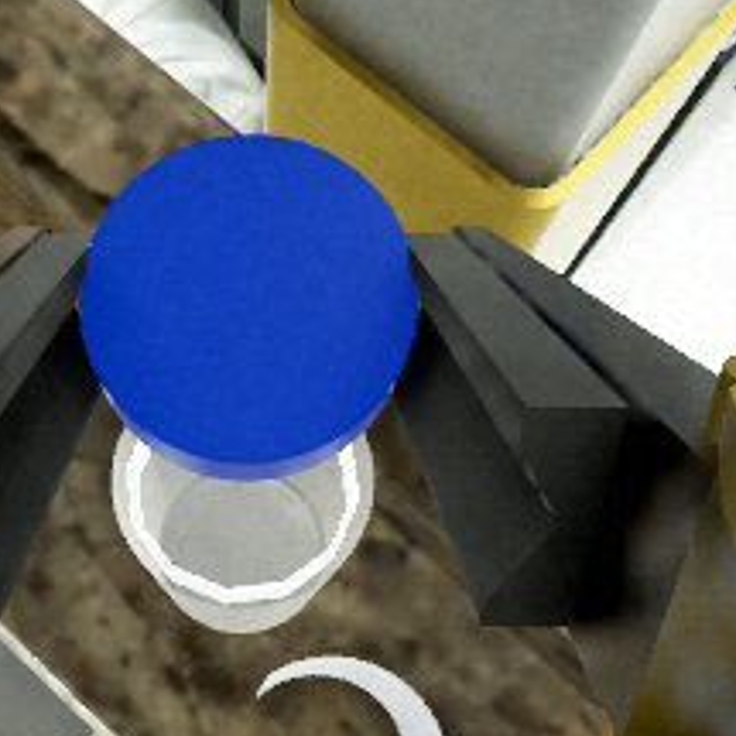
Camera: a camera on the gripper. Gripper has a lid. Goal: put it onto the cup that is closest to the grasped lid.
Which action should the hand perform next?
Tilt the lid's top 5 deg away from the camera, pivoting on its bottom. Shift the lid 16.2 mm toward the camera. Then guide it straight on.

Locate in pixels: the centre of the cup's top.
[242, 481]

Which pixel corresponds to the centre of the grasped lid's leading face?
[247, 326]

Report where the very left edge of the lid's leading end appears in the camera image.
[90, 324]

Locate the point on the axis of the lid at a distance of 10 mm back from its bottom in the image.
[247, 295]

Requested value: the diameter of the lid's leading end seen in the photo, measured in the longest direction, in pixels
316 px

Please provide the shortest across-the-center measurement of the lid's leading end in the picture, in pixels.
304 px

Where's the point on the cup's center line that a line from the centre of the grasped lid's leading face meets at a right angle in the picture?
[243, 433]

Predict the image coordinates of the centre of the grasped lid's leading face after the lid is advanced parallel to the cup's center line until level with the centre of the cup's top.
[246, 390]
